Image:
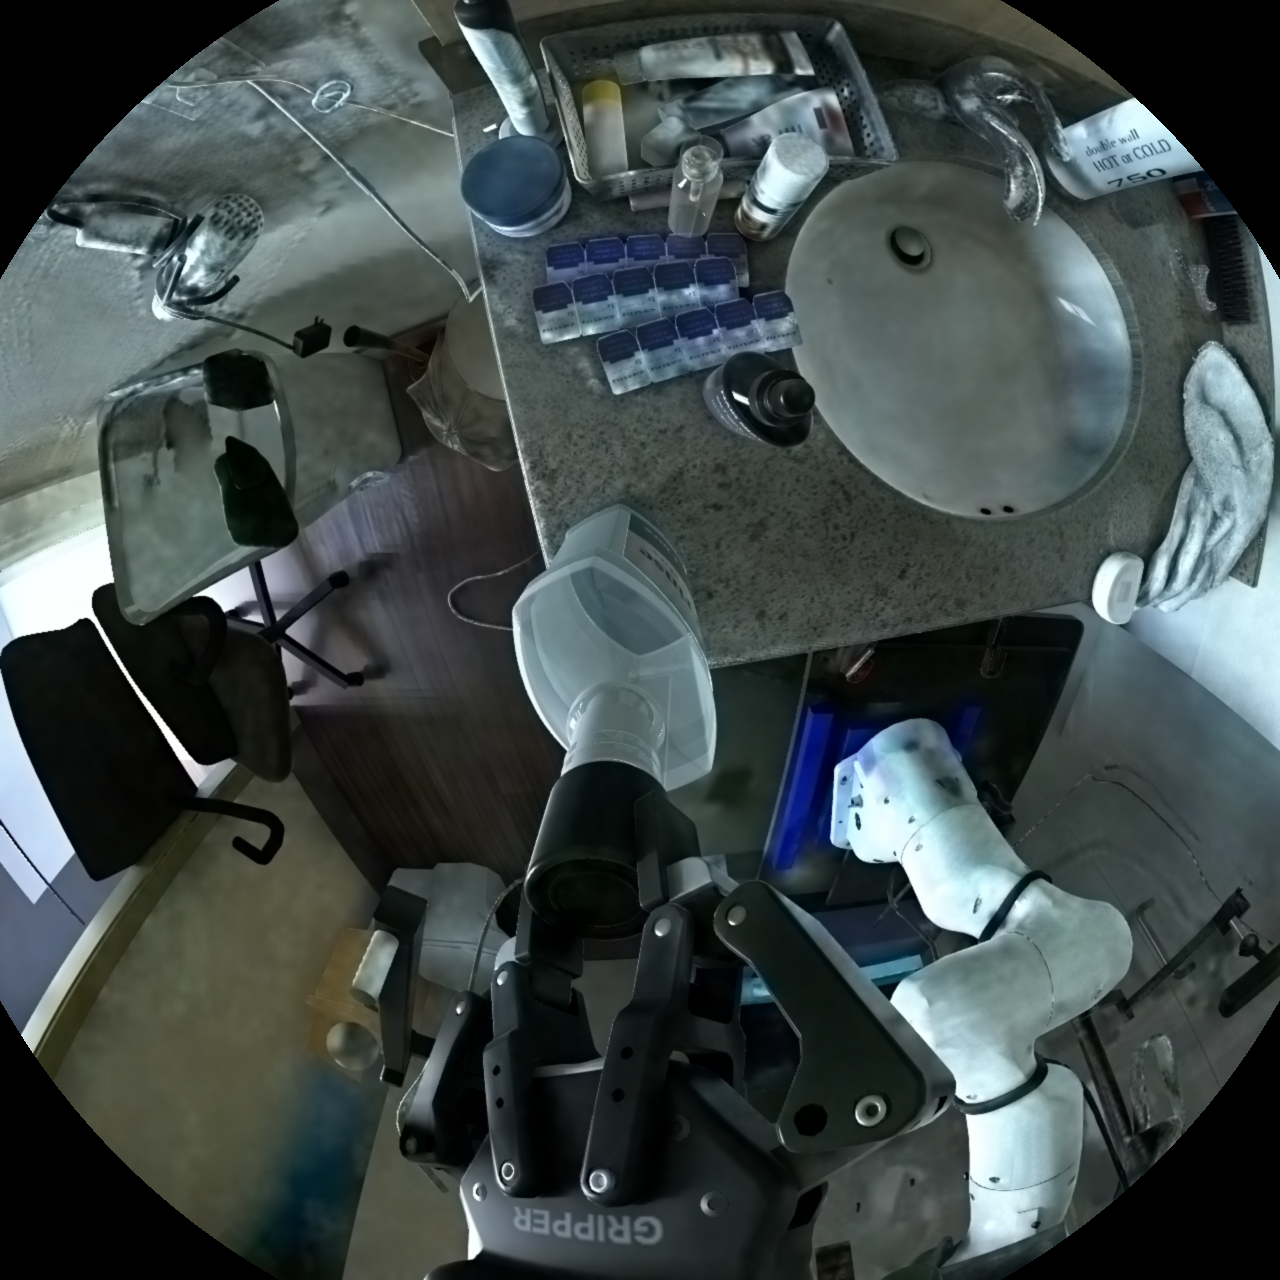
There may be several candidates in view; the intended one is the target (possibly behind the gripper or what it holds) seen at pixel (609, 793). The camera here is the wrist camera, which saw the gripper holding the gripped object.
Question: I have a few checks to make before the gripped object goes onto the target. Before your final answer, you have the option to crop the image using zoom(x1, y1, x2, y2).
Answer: zoom(440, 710, 700, 970)
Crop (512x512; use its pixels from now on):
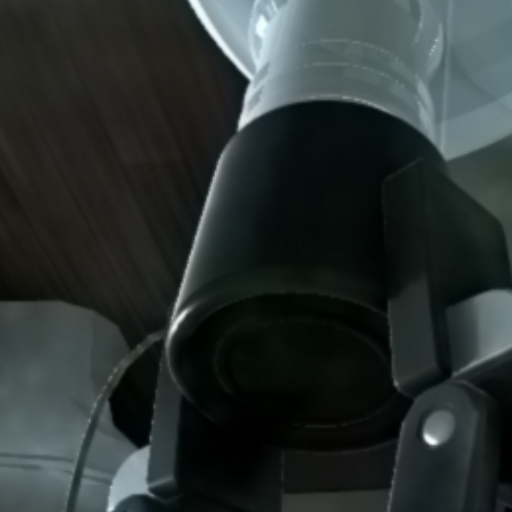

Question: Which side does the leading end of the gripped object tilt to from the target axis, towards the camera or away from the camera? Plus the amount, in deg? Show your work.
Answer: Leading end at [334, 195]
30 mm back along its center line: [316, 324]
If it were straight, that would be at [321, 333]
The difference has a component of 7.9 px towards the camera
At about 3.95 px/mm, that's 7.9 / 3.95 = 2.0 mm
Its rear end leans asin(2.0 / 30) = 4° that way, so its leading end points away from the camera
Answer: away, 4 degrees

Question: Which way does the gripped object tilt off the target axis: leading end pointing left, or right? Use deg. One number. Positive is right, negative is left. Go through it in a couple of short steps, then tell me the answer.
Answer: Leading end at [334, 195]
30 mm back along its center line: [316, 324]
If it were straight, that would be at [321, 333]
The difference has a component of 6.4 px left
At about 6.78 px/mm, that's 6.4 / 6.78 = 0.9 mm
Its rear end leans asin(0.9 / 30) = 2° that way, so its leading end points right
Answer: +2
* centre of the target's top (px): [334, 165]
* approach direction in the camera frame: [0.02, -0.43, 0.90]
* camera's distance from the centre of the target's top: 18.1 cm
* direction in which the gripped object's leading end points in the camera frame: [0.04, -0.37, 0.93]
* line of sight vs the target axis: 43 degrees
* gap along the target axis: 9.3 mm
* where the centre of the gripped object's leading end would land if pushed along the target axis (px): [337, 159]
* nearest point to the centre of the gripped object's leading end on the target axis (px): [330, 201]
